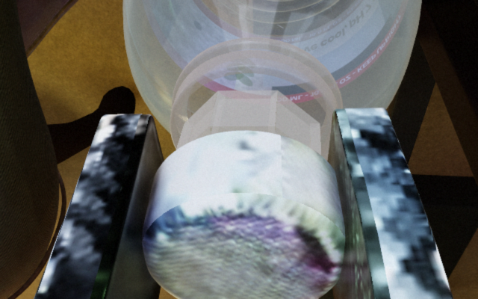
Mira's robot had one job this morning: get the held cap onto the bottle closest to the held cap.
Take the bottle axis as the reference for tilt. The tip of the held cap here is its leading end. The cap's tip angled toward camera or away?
away
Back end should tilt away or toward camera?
away
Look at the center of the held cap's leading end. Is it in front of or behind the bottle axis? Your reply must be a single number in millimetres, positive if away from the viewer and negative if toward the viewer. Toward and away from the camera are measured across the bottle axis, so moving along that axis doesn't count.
2.6
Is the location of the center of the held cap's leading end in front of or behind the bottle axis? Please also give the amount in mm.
Behind, 2.6 mm
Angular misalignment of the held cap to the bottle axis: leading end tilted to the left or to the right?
Left
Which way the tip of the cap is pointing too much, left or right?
It points too much to the left.
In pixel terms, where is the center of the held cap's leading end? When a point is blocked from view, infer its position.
[246, 202]
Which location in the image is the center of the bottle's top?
[247, 180]
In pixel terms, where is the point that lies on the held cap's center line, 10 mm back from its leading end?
[244, 263]
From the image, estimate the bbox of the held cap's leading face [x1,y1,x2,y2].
[151, 129, 342, 256]
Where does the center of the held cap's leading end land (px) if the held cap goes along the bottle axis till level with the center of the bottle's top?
[247, 193]
